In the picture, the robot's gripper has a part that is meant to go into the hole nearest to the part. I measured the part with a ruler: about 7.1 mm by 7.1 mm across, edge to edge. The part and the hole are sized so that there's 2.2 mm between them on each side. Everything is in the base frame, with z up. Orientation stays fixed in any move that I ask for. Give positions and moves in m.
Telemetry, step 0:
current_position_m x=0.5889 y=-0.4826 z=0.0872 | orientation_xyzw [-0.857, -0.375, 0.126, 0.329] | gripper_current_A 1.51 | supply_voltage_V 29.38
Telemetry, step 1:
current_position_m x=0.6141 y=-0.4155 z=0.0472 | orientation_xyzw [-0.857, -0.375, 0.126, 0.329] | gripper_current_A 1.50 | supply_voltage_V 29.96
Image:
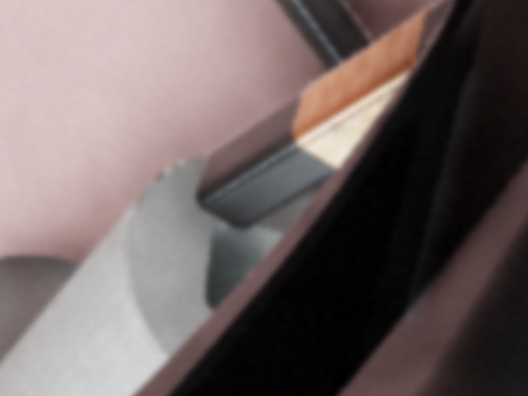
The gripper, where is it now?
x=0.6141 y=-0.4155 z=0.0472
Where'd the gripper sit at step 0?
x=0.5889 y=-0.4826 z=0.0872
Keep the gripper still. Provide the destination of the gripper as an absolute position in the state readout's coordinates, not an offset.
x=0.6141 y=-0.4155 z=0.0472
